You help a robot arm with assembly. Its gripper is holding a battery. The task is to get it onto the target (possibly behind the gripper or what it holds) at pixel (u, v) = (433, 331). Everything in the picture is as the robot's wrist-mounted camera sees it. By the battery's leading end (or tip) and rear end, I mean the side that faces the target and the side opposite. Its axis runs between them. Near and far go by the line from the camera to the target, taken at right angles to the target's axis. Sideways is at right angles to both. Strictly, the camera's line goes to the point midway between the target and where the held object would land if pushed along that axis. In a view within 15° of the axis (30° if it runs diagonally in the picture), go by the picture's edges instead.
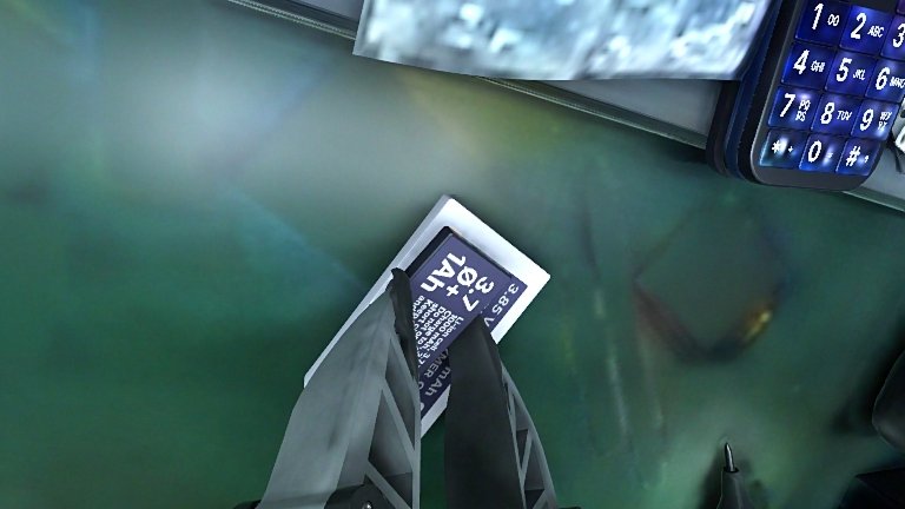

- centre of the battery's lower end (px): (424, 306)
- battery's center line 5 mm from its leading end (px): (430, 316)
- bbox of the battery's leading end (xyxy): [335, 223, 506, 375]
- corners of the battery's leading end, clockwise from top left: (445, 223), (506, 269), (407, 375), (335, 347)
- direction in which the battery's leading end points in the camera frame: [-0.40, -0.52, 0.76]
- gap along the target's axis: 10.9 mm
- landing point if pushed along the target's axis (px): (417, 293)
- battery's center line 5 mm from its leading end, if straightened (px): (428, 313)
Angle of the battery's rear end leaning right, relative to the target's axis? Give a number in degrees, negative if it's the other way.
1
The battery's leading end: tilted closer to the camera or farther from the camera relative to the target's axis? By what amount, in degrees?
16° closer
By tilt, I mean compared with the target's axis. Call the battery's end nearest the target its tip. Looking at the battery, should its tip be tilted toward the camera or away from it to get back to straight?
away
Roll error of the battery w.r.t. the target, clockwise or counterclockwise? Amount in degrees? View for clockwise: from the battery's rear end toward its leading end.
1° clockwise
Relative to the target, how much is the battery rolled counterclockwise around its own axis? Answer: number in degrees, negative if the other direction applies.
-1
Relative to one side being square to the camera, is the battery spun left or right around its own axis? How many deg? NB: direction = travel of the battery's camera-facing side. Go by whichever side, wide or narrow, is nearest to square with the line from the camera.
24° left
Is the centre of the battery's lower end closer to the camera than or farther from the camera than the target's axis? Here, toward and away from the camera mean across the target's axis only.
closer
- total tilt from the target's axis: 16°
